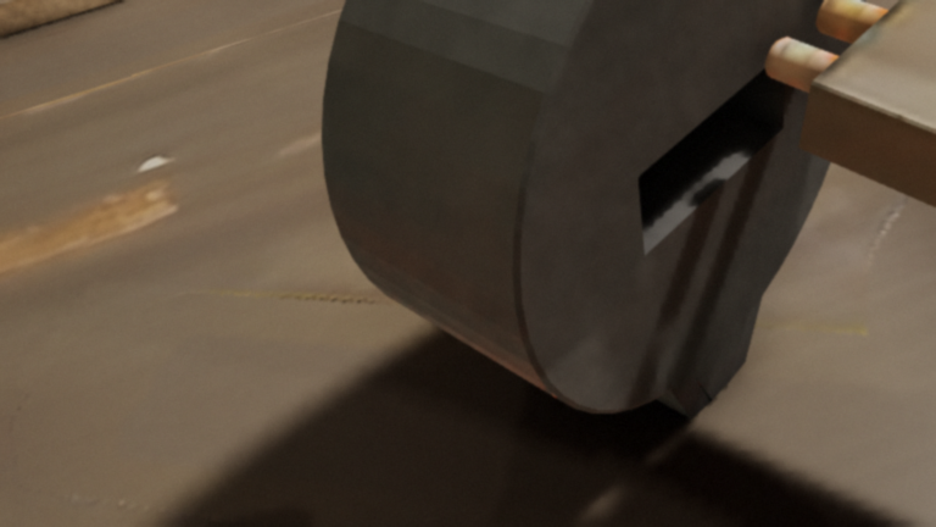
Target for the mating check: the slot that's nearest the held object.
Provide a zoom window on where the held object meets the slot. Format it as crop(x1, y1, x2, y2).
crop(496, 0, 936, 440)
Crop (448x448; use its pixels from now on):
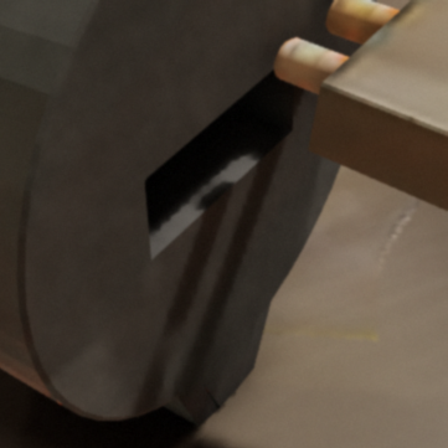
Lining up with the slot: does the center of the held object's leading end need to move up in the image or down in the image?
Down
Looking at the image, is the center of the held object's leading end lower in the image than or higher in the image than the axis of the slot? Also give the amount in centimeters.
Higher, 2.70 cm
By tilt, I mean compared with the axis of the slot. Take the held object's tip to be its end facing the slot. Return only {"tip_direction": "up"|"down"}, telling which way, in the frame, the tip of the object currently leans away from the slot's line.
{"tip_direction": "up"}
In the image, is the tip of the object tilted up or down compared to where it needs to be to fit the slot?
up
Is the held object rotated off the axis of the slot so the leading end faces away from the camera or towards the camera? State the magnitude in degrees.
Towards, 5°
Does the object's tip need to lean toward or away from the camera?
It needs to lean away from the camera.
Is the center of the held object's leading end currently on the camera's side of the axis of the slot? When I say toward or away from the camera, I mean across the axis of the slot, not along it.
No
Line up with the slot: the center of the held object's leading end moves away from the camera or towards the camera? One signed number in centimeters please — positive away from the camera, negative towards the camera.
-1.22
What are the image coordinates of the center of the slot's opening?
[225, 153]
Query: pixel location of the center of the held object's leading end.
[309, 33]
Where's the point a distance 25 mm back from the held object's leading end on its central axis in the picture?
[428, 77]
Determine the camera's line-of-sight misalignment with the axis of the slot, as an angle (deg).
63°
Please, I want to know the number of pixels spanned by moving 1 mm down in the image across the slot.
5.1
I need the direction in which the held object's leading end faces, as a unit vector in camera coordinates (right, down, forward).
[-0.72, -0.45, 0.52]
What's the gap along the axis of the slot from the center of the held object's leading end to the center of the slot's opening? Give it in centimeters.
0.24 cm
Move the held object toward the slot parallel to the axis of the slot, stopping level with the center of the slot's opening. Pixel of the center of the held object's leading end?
[298, 30]
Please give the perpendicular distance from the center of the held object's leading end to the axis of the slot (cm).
2.97 cm
